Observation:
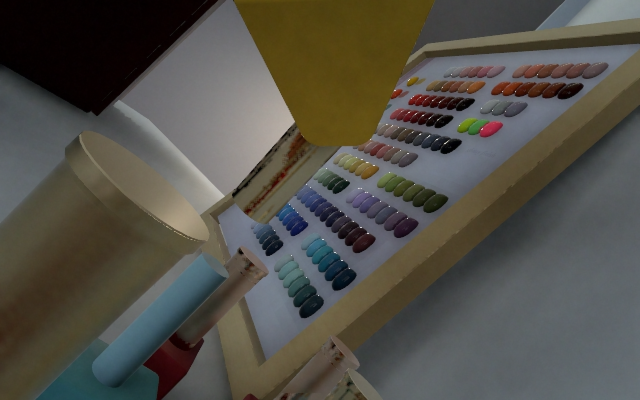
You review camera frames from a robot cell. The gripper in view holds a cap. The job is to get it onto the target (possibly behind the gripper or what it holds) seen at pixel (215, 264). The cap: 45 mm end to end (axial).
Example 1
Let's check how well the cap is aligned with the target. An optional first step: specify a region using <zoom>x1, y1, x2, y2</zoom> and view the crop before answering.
<zoom>150, 130, 350, 330</zoom>
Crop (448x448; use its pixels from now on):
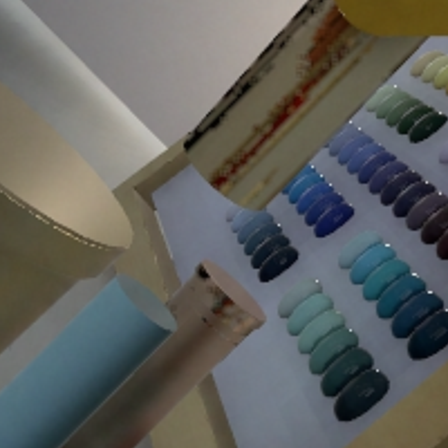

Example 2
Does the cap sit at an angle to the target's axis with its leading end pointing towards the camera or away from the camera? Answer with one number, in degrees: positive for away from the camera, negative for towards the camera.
+14

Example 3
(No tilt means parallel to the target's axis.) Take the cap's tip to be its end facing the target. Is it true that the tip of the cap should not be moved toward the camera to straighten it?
No

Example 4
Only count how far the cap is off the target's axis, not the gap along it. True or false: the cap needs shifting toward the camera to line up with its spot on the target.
True

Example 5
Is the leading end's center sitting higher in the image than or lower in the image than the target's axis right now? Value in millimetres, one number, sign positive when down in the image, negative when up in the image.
-4.2

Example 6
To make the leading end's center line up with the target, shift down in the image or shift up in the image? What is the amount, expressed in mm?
down, 4.2 mm
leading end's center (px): (225, 173)
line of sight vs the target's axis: 75°
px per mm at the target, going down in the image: 8.7
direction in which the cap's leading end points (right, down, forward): [-0.68, 0.70, 0.19]
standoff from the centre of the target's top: 16.4 mm
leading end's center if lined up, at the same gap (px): (248, 200)
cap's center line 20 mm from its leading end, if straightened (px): (342, 56)
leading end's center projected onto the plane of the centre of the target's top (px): (127, 271)
